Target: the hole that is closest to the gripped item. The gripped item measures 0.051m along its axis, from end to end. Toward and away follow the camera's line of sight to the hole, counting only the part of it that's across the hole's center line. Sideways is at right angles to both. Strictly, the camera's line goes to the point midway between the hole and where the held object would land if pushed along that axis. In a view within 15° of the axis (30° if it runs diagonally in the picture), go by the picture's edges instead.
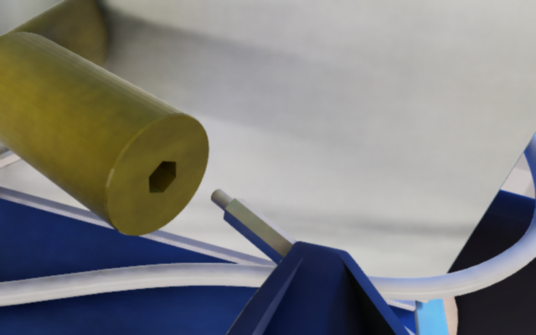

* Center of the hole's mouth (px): [162, 177]
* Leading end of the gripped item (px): [215, 194]
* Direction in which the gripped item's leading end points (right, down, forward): [-0.72, -0.52, 0.46]
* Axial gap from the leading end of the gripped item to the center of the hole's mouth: 14.3 mm
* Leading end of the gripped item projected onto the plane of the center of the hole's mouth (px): [166, 163]
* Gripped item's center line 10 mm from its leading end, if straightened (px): [254, 218]

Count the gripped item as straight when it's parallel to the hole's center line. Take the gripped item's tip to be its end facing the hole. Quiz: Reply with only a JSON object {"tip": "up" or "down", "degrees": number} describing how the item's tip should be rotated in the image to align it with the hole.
{"tip": "down", "degrees": 6}

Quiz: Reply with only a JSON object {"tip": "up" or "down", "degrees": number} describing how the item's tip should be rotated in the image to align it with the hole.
{"tip": "down", "degrees": 6}

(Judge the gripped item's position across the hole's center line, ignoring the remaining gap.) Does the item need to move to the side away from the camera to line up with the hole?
Yes
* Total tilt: 6°
